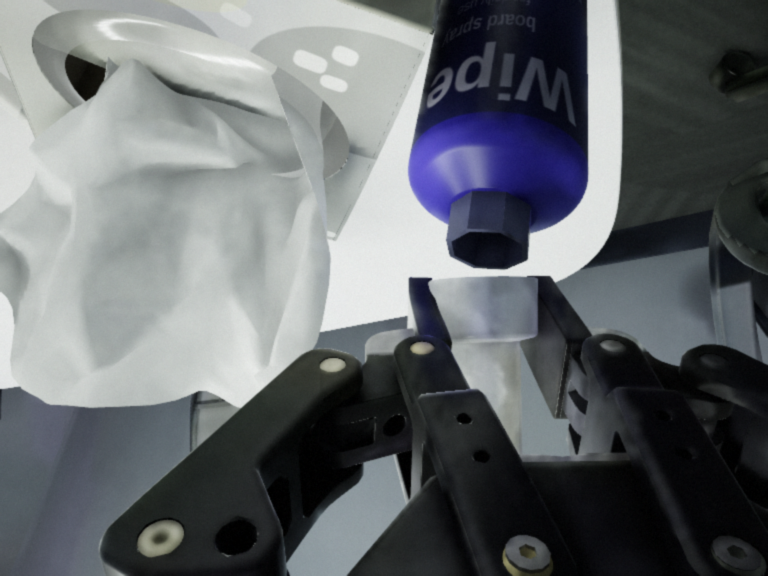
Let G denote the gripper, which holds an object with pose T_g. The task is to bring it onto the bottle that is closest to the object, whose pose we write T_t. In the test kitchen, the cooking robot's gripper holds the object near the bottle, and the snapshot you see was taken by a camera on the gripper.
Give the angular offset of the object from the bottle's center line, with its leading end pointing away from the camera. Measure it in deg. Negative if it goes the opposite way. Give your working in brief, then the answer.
If it were straight, the object would be seen about 63° from end-on
It's seen about 86° from end-on
Its tail end leans 86 - 63 = 23° away from the camera, so its leading end points towards the camera
Answer: -23
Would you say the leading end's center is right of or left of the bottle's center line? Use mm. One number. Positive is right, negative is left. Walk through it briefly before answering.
Leading end at [482, 280], bottle at [487, 250]
Gap along the axis ≈ 9.4 mm
Pushed straight on, it lands at [486, 249]
Its miss has a component of 1.2 px left
Scale that way ≈ 3.73 px/mm
Offset = 1.2 / 3.73 = 0.3 mm
Answer: -0.3
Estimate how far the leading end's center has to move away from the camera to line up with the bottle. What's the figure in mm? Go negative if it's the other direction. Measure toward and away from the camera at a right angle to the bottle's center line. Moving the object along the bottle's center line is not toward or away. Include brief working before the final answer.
Leading end at [482, 280], bottle at [487, 250]
Gap along the axis ≈ 9.4 mm
Pushed straight on, it lands at [486, 249]
Its miss has a component of 0.9 px towards the camera
Scale that way ≈ 1.82 px/mm
Offset = 0.9 / 1.82 = 0.5 mm
Answer: +0.5
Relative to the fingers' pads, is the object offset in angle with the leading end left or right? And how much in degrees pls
0°
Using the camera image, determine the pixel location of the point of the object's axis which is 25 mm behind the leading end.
[484, 375]
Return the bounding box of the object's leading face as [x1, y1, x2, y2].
[428, 275, 537, 283]
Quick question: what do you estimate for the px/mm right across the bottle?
3.7
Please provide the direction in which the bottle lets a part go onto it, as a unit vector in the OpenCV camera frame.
[0.17, -0.89, 0.42]
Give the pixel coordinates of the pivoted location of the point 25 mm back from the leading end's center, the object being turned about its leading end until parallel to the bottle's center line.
[471, 369]
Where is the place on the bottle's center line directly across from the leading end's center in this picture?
[483, 280]
